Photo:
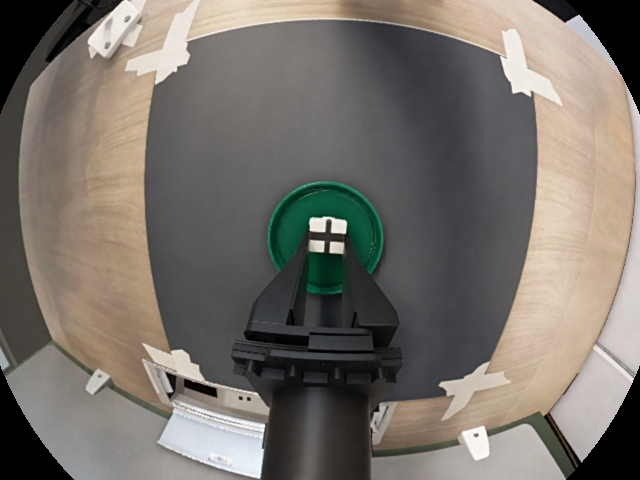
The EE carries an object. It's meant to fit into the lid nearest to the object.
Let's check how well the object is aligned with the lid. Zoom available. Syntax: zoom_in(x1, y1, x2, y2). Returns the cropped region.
zoom_in(190, 140, 420, 370)
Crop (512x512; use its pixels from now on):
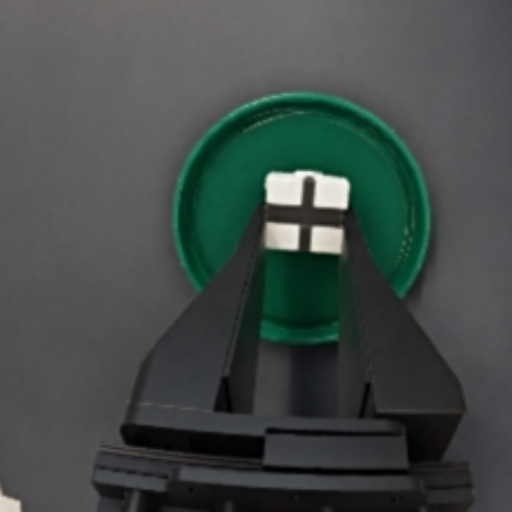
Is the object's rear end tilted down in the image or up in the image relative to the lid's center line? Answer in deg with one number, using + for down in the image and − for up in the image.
0
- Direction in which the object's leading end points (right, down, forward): [0.04, -0.22, 0.97]
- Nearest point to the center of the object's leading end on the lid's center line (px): (299, 230)
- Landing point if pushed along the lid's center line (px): (302, 203)
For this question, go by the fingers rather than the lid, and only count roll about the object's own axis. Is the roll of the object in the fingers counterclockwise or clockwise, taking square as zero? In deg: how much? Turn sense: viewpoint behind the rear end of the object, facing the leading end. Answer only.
2° clockwise
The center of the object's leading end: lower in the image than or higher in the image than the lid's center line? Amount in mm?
7.9 mm higher
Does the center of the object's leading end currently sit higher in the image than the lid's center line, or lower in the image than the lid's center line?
Higher
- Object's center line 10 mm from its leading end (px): (301, 213)
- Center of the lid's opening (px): (299, 225)
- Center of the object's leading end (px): (302, 207)
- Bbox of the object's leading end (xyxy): [265, 172, 339, 242]
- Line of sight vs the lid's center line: 13°
